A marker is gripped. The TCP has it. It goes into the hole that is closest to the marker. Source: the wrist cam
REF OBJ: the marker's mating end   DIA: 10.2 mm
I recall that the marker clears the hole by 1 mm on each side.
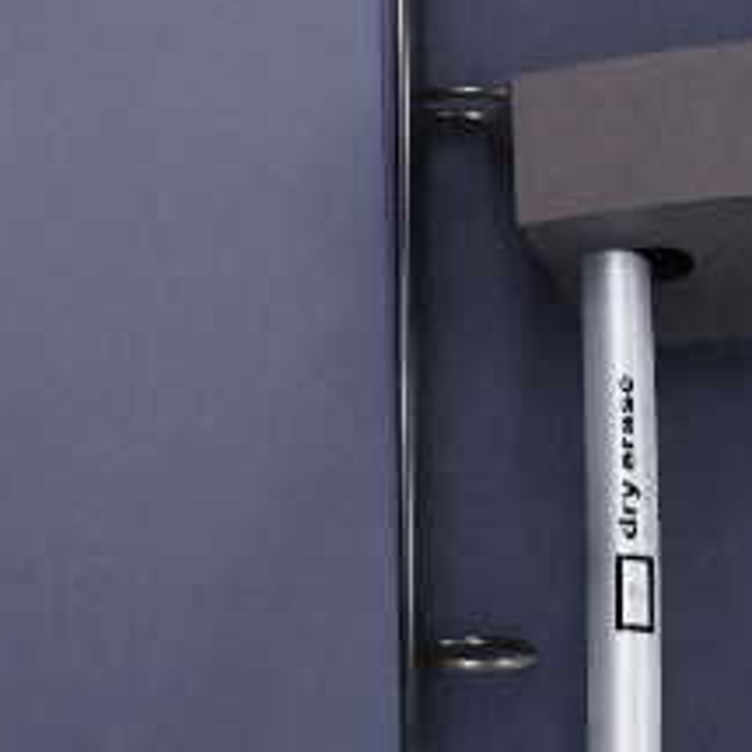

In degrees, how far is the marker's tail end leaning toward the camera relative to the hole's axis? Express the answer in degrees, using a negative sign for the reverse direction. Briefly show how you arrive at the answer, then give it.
If it were straight, the marker would be seen about 61° from end-on
It's seen about 63° from end-on
Its tail end leans 63 - 61 = 2° away from the camera, so its leading end points toward the camera
Answer: -2
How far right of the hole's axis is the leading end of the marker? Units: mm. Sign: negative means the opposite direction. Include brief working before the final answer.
Leading end at (614, 262), hole at (656, 265)
Gap along the axis ≈ 0.8 mm
Pushed straight in, it lands at (614, 257)
Its miss has a component of 41.0 px left
Scale that way ≈ 6.51 px/mm
Offset = 41.0 / 6.51 = 6.3 mm
Answer: -6.3
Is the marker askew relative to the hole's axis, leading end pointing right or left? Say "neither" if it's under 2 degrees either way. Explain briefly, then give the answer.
Leading end at (614, 262)
50 mm back along its center line: (623, 573)
If it were straight, that would be at (629, 571)
The difference has a component of 6.6 px left
At about 7.0 px/mm, that's 6.6 / 7.0 = 0.9 mm
Its tail end leans asin(0.9 / 50) = 1° that way, so its leading end points right
Answer: neither
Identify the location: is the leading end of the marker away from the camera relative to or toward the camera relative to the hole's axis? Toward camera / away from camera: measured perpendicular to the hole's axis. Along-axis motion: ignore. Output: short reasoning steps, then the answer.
Leading end at (614, 262), hole at (656, 265)
Gap along the axis ≈ 0.8 mm
Pushed straight in, it lands at (614, 257)
Its miss has a component of 8.8 px toward the camera
Scale that way ≈ 3.02 px/mm
Offset = 8.8 / 3.02 = 2.9 mm
Answer: Toward
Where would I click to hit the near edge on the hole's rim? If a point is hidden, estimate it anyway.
(655, 246)
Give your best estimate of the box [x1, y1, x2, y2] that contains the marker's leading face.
[581, 246, 648, 276]
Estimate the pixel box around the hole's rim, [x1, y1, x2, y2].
[616, 246, 695, 282]
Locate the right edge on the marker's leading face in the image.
(648, 261)
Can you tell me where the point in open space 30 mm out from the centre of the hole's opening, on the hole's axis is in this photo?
(667, 441)
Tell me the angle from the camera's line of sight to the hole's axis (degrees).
61 degrees
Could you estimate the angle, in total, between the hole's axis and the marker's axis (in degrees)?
2 degrees
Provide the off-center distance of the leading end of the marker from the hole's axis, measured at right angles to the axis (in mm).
6.9 mm
